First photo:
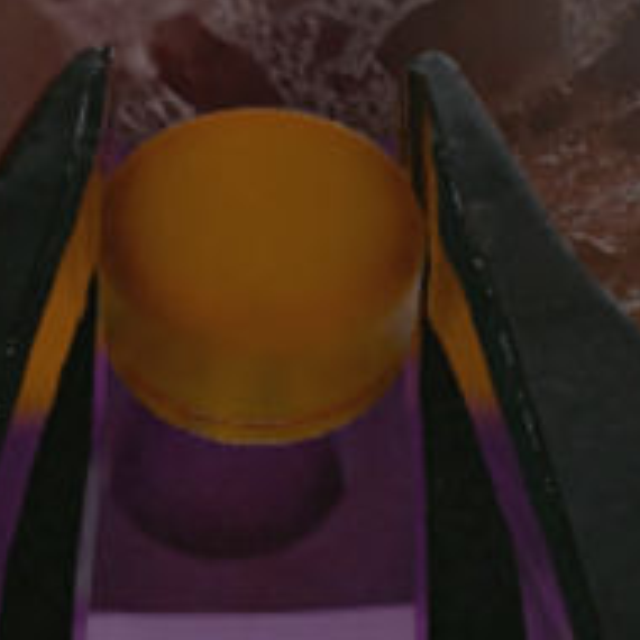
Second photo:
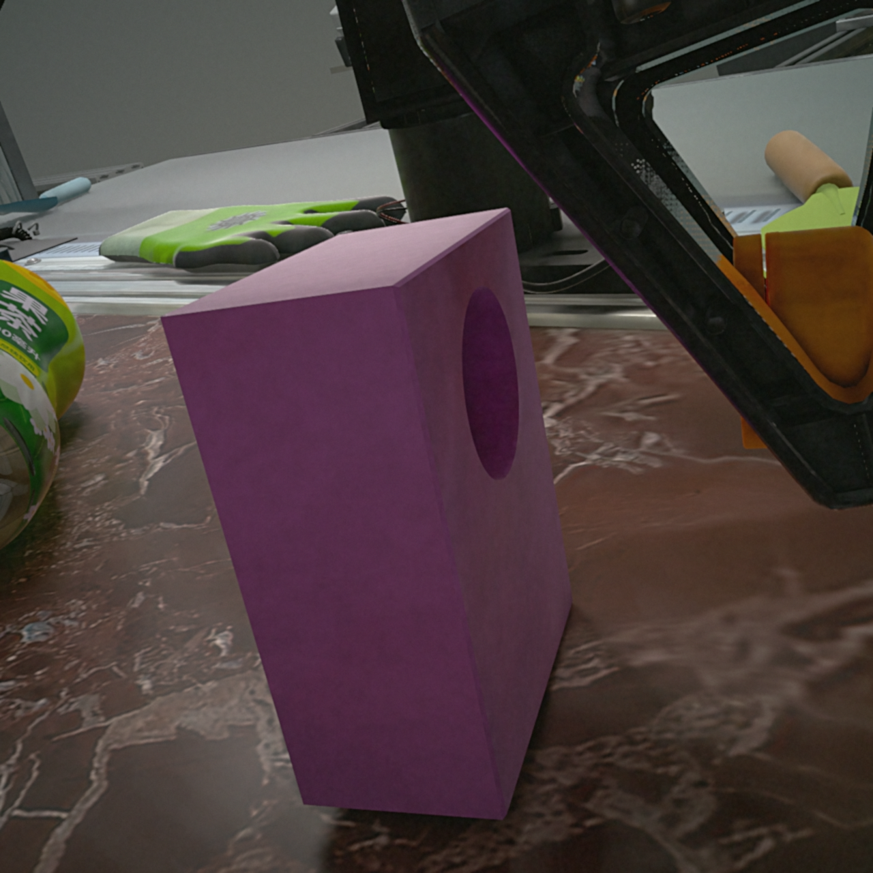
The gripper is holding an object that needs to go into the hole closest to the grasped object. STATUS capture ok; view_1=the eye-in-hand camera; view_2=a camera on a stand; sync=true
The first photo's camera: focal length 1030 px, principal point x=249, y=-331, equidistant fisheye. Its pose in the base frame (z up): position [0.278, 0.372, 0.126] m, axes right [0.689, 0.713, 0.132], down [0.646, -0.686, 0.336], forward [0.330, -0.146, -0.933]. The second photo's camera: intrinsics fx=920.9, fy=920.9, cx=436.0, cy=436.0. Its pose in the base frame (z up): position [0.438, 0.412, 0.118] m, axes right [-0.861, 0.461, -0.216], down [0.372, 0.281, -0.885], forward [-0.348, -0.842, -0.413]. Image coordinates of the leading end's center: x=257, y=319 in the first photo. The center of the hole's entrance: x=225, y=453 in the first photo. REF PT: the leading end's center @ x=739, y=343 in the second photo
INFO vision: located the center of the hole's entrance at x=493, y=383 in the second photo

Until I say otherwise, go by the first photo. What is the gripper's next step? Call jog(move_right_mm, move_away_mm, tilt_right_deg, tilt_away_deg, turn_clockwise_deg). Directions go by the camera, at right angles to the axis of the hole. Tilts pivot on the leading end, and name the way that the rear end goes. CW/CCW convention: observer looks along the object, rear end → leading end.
jog(-3.5, 3.5, 0, -1, 0)

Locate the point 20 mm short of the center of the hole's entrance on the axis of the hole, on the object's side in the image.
x=224, y=379

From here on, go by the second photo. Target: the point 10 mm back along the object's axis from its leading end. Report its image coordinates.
x=814, y=337

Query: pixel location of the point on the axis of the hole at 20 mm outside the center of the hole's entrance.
x=616, y=372

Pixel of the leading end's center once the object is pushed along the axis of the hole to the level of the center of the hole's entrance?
x=484, y=368

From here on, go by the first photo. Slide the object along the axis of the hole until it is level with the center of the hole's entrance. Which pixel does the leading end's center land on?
x=253, y=476
